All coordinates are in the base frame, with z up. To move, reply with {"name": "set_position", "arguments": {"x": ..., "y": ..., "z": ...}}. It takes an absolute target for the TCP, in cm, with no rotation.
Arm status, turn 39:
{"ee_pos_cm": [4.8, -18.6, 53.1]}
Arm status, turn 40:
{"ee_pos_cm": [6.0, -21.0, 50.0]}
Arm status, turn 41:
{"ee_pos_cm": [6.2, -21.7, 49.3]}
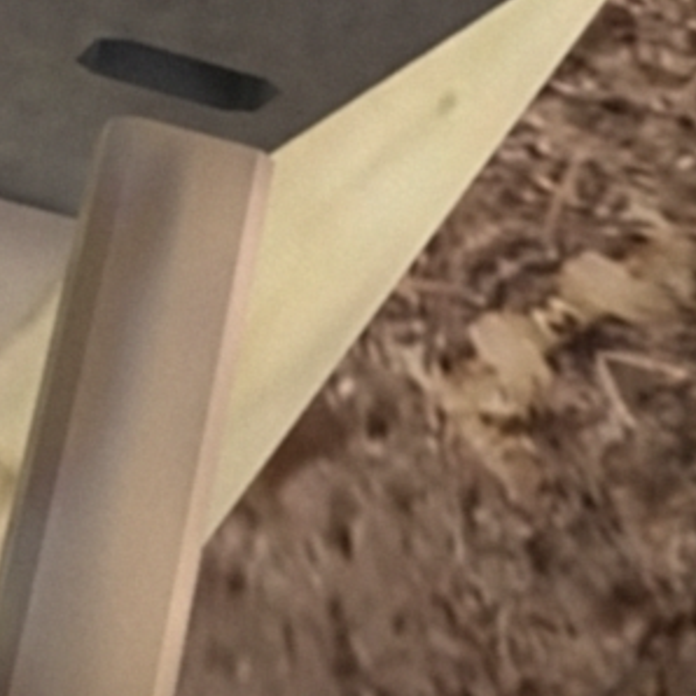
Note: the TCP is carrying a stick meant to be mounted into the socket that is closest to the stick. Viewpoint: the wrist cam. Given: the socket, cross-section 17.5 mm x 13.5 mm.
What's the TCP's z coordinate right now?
49.3
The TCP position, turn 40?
[6.0, -21.0, 50.0]
